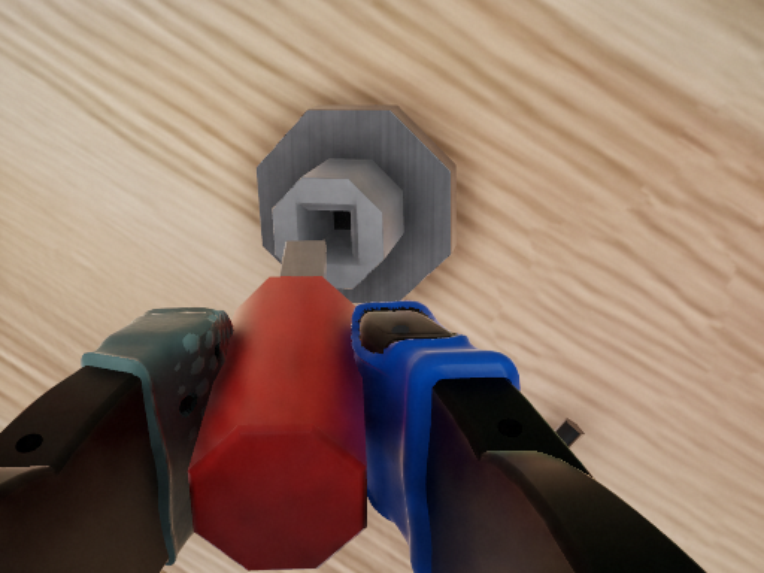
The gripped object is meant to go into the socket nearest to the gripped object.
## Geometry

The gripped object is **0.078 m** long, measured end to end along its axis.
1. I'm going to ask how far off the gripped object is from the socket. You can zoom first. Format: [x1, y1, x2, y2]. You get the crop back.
[150, 100, 380, 330]
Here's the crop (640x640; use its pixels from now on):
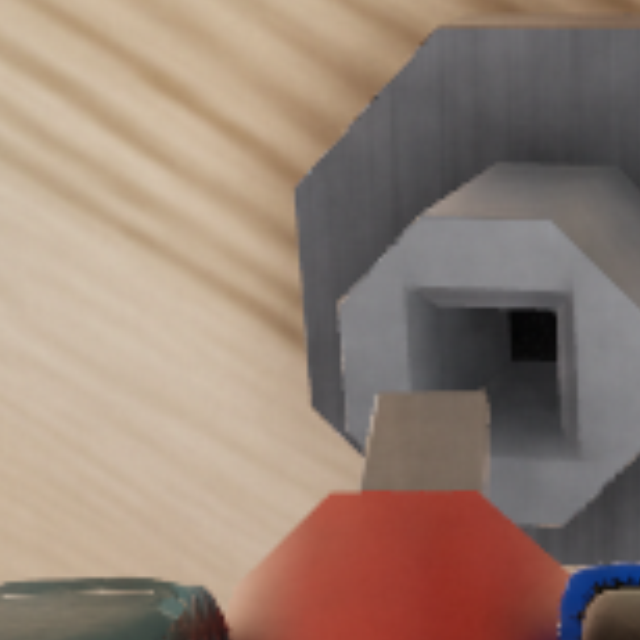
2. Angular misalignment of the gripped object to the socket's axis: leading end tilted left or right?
Left
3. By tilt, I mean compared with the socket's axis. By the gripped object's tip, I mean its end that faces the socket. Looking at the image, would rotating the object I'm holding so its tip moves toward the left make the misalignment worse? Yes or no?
Yes
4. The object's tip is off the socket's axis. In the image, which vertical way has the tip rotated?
Up
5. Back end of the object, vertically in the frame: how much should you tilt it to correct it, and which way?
2°, up
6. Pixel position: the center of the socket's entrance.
[492, 374]
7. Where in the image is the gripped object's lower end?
[434, 434]
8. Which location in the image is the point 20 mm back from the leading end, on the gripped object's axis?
[421, 546]
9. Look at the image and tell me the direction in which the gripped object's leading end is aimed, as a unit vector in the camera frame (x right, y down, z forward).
[-0.04, -0.38, 0.93]
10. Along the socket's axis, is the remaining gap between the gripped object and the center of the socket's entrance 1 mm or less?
No
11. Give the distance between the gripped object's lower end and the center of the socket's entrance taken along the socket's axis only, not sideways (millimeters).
14.8
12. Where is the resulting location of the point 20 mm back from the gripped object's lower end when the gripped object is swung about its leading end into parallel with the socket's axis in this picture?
[333, 531]
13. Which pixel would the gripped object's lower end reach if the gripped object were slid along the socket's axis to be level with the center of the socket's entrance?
[495, 376]
